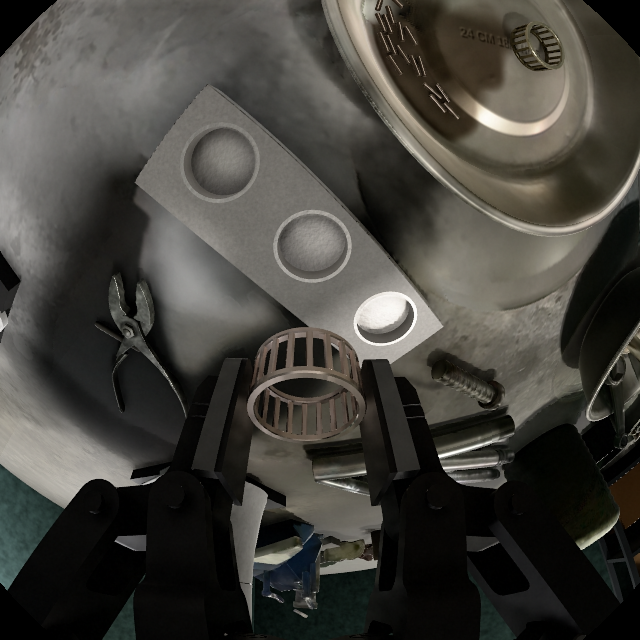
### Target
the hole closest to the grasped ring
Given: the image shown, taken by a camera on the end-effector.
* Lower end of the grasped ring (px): [306, 368]
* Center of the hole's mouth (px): [312, 247]
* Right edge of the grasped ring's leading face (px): [358, 367]
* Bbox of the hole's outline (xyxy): [277, 213, 347, 279]
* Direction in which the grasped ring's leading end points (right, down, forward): [-0.03, -0.57, 0.82]
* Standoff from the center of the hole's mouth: 80 mm
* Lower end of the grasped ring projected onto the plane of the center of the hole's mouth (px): [306, 265]
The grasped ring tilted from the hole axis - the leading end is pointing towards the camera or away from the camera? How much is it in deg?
0.1 degrees away
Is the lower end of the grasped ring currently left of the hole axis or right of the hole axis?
Left
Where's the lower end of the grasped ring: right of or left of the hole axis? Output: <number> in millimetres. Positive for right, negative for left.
-4
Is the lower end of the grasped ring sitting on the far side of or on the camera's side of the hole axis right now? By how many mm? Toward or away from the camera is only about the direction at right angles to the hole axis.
10 mm to the far side
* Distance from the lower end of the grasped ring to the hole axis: 11 mm
